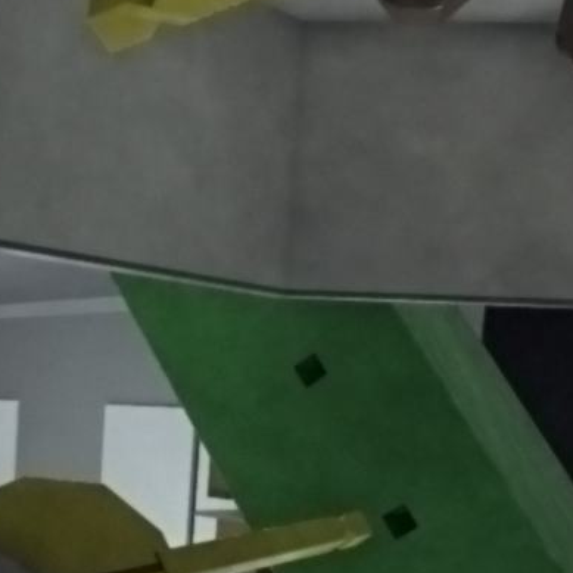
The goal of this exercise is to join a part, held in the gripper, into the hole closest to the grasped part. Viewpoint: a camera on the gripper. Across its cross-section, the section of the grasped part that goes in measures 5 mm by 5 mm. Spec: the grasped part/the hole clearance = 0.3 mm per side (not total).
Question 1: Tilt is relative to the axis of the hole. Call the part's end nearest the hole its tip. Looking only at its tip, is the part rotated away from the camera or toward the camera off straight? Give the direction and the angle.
Toward the camera, 13°
